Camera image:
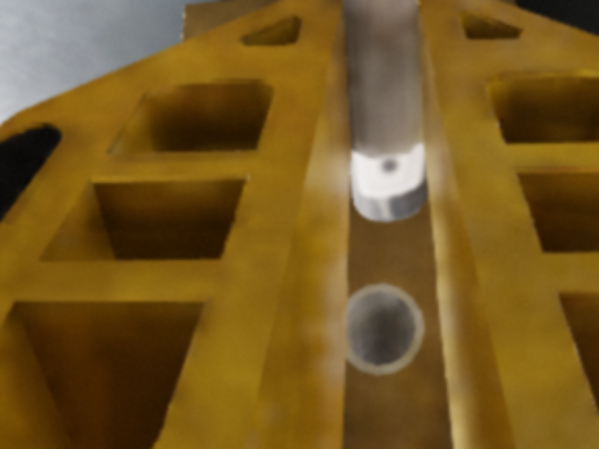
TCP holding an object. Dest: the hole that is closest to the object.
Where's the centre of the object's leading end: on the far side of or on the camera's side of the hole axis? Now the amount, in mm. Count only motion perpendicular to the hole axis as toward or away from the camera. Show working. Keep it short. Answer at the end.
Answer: Leading end at [391, 207], hole at [380, 327]
Gap along the axis ≈ 31.1 mm
Pushed straight in, it lands at [400, 350]
Its miss has a component of 24.6 px towards the camera
Scale that way ≈ 8.34 px/mm
Offset = 24.6 / 8.34 = 2.9 mm
Answer: 2.9 mm to the camera's side
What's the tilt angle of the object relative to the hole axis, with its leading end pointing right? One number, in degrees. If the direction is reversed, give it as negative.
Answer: -1
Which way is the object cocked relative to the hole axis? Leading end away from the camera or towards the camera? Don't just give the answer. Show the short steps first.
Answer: If it were straight, the object would be seen about 32° from end-on
It's seen about 43° from end-on
Its rear end leans 43 - 32 = 11° away from the camera, so its leading end points towards the camera
Answer: towards
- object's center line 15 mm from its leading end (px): [385, 99]
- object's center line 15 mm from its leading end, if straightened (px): [385, 121]
